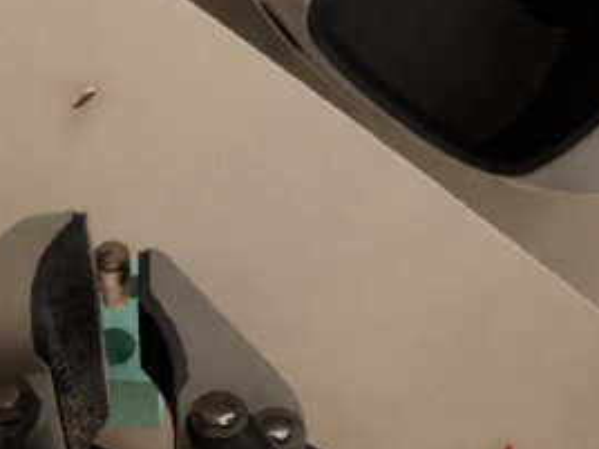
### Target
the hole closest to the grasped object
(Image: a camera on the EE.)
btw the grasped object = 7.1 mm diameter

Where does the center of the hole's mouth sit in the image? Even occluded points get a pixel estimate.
(112, 346)

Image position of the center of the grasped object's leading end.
(116, 301)

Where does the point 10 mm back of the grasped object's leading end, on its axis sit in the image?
(113, 270)

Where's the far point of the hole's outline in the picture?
(110, 327)

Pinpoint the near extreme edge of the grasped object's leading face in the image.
(117, 311)

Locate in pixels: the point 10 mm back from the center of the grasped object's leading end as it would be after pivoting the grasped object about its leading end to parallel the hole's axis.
(112, 272)

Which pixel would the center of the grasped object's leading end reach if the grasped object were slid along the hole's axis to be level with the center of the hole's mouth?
(122, 355)

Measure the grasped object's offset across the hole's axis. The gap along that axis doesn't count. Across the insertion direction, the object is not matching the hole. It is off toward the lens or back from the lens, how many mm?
Toward the lens, 2.9 mm.

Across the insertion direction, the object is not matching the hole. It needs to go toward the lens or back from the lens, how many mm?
Back from the lens, 2.9 mm.

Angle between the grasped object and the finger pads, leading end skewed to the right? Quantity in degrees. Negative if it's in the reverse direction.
-1
